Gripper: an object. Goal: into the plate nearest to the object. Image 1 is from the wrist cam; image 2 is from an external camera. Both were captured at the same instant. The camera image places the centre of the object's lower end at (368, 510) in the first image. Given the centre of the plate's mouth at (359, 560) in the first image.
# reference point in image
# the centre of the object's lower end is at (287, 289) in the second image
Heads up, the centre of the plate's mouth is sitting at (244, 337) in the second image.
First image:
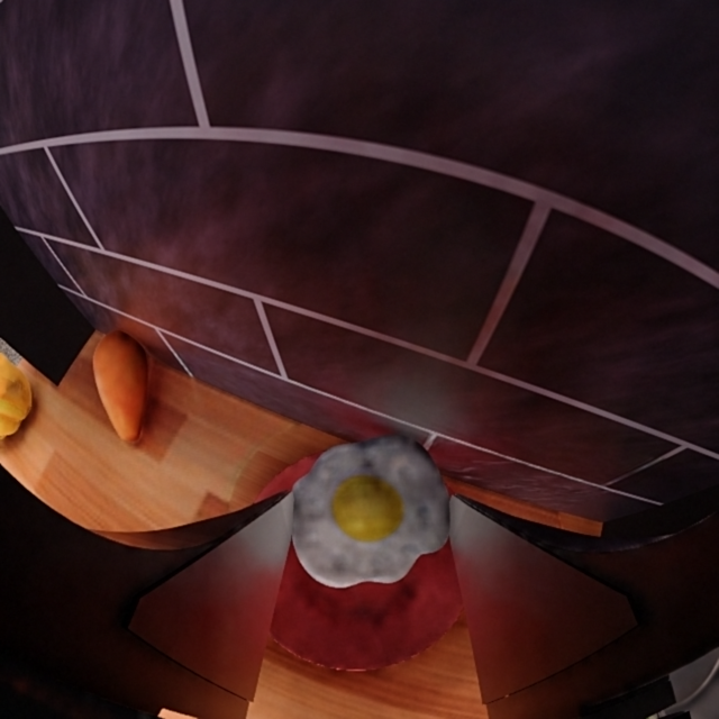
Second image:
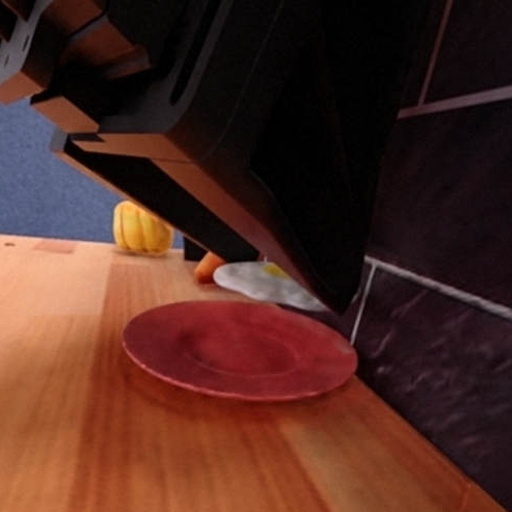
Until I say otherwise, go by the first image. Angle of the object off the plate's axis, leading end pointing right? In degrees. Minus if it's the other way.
0

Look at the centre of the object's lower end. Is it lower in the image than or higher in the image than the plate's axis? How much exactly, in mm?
18.1 mm higher

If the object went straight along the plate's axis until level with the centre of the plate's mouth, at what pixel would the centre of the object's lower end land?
(367, 516)

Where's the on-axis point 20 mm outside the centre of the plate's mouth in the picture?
(359, 560)

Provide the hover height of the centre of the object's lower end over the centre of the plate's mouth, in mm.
19.4

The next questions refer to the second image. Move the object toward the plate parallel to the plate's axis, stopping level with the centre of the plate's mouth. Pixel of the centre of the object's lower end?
(280, 333)

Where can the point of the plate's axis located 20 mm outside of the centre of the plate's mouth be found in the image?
(249, 289)

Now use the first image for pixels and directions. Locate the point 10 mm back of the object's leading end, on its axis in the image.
(369, 507)

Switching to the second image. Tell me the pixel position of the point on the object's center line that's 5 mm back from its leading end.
(289, 277)

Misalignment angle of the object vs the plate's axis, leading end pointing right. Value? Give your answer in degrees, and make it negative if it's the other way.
1

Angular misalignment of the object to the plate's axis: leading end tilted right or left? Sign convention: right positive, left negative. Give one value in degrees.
1
